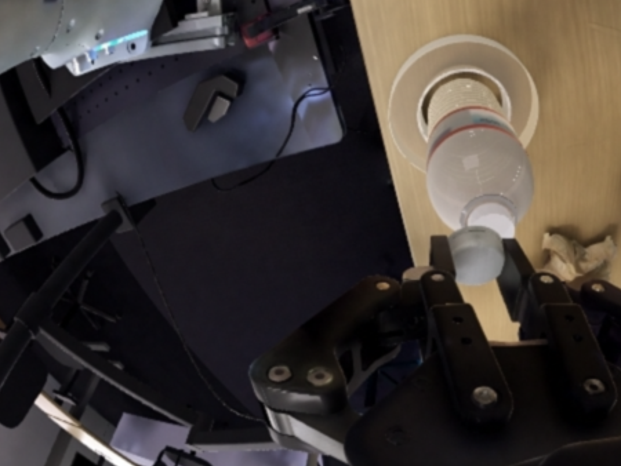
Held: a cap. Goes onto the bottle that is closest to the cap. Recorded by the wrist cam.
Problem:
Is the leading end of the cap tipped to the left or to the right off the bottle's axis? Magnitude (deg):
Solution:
0°
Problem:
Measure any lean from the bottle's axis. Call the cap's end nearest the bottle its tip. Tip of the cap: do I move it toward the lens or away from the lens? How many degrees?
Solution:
Away from the lens, 5°
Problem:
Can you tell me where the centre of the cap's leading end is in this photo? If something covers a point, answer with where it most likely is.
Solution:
(473, 248)
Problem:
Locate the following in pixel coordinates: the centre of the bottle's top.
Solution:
(491, 233)
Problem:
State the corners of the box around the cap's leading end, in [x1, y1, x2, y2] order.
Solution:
[442, 225, 503, 269]
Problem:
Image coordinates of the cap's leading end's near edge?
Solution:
(468, 225)
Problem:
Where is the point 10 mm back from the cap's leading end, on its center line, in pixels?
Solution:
(475, 264)
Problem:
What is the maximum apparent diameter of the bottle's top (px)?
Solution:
46 px
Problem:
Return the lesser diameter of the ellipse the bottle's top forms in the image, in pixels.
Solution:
37 px
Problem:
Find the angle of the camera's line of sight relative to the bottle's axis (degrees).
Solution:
37°
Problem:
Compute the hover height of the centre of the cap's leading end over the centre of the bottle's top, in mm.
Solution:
8.3 mm
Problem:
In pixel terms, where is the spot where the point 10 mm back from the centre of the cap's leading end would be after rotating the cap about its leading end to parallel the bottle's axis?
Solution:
(475, 262)
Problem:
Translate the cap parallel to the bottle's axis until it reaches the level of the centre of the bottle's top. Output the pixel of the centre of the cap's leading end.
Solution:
(471, 237)
